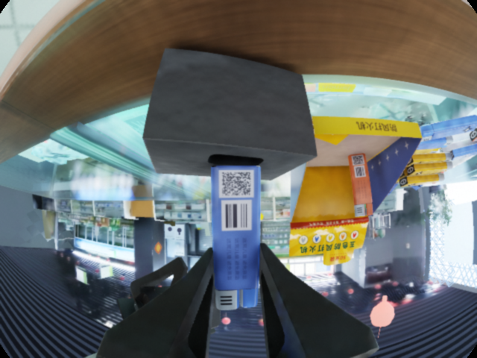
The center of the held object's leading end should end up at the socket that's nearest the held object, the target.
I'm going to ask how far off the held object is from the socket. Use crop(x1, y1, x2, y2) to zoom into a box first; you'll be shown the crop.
crop(110, 98, 370, 358)
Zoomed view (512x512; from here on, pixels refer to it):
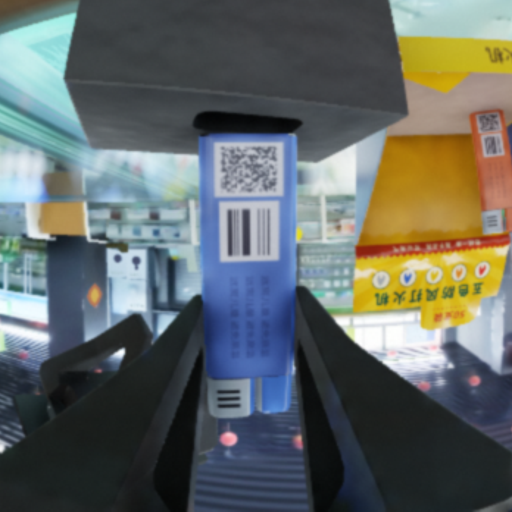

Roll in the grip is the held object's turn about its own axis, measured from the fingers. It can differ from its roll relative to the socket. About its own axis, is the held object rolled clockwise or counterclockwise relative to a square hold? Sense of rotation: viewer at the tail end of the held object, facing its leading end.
Clockwise

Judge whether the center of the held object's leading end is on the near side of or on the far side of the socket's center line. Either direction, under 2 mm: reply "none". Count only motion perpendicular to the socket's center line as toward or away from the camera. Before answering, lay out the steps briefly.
Leading end at (247, 134), socket at (247, 124)
Gap along the axis ≈ 2.8 mm
Pushed straight in, it lands at (247, 124)
Its miss has a component of 0.2 px to the near side
Scale that way ≈ 1.22 px/mm
Offset = 0.2 / 1.22 = 0.2 mm
So: none

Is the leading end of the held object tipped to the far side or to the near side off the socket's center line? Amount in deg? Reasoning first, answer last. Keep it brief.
If it were straight, the held object would be seen about 73° from end-on
It's seen about 88° from end-on
Its tail end leans 88 - 73 = 15° to the far side, so its leading end points to the near side
So: 15° to the near side

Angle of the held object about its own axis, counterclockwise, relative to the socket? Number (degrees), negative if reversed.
11

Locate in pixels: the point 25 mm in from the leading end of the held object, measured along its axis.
(247, 229)

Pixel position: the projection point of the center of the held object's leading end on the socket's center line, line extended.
(247, 134)

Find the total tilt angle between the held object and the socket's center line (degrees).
15

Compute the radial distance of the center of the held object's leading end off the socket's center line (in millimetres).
0.1
